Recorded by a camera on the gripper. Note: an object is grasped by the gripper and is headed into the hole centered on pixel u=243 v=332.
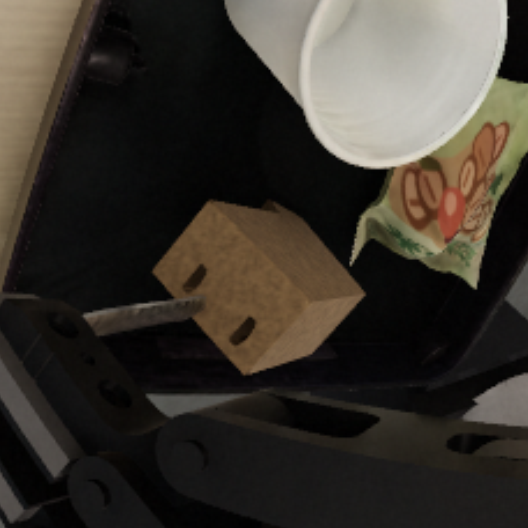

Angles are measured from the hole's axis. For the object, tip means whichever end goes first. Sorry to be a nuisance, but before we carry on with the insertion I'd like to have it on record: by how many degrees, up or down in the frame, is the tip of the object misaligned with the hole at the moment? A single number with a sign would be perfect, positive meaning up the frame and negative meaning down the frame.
+3°
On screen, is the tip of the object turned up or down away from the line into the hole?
up
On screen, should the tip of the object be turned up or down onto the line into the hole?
down
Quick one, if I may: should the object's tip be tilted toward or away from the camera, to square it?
Toward
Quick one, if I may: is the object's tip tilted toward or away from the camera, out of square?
Away
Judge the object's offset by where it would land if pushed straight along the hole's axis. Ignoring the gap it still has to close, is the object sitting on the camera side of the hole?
No
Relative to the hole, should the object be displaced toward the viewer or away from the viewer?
Toward the viewer
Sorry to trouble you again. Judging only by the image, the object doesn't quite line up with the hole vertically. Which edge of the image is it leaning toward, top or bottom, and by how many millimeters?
Top, 10 mm
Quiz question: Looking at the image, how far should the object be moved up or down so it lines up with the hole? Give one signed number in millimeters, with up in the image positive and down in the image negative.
-10 mm
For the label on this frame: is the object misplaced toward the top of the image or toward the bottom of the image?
Top
